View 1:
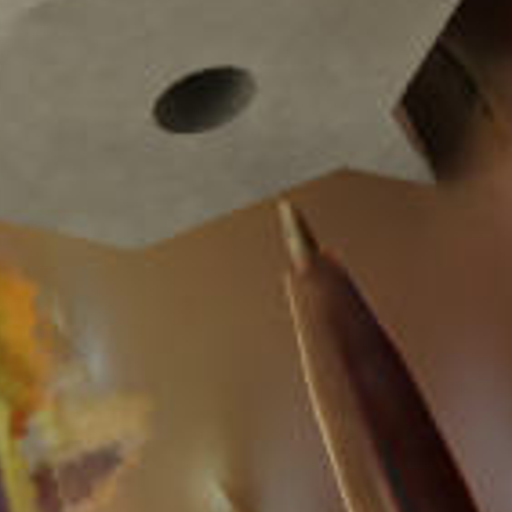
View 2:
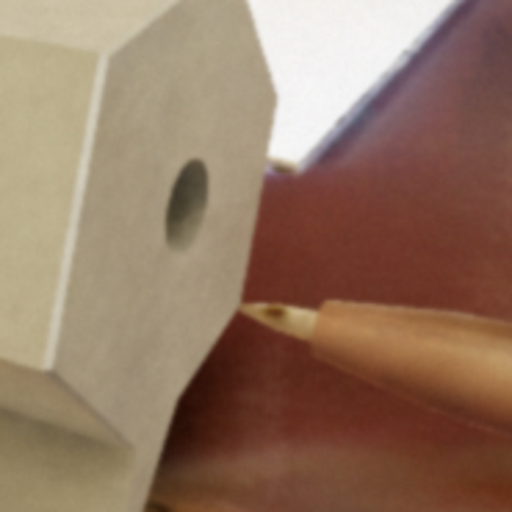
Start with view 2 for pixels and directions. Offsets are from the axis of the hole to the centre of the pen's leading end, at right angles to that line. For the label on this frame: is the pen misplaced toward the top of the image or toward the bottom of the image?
Bottom
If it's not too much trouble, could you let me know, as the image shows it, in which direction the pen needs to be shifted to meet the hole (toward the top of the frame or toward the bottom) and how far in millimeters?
Toward the top of the frame, 8.5 mm
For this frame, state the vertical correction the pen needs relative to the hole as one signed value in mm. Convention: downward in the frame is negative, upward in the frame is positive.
+8.5 mm
